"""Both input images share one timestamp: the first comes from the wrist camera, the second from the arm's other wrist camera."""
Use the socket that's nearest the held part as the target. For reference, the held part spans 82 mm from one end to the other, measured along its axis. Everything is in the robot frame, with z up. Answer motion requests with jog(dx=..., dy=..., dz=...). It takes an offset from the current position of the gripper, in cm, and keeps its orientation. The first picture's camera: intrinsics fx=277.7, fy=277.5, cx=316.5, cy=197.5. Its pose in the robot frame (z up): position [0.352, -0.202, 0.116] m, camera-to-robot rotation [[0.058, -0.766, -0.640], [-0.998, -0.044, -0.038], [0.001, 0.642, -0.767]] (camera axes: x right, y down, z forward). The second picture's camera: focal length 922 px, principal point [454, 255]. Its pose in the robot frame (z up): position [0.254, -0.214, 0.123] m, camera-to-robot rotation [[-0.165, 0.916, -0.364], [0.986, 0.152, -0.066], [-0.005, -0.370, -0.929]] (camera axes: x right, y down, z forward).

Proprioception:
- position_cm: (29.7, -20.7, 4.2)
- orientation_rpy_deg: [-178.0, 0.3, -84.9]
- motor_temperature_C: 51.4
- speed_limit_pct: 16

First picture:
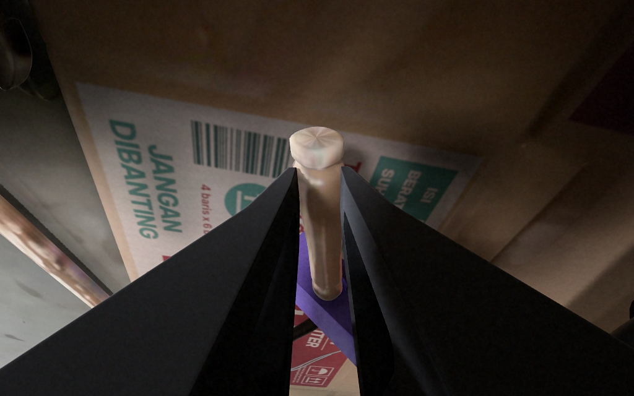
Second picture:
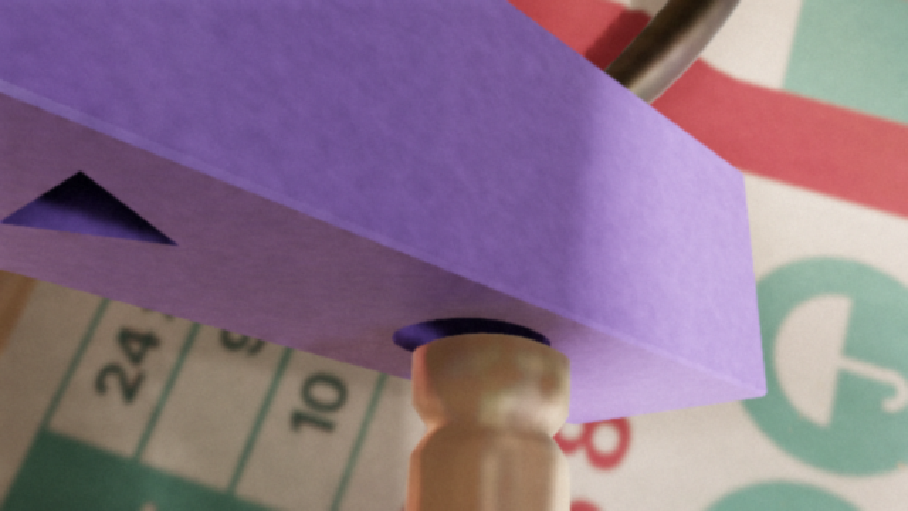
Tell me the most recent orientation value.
[-178.0, 0.3, -84.9]
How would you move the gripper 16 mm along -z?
jog(dx=0.0, dy=0.0, dz=-1.6)
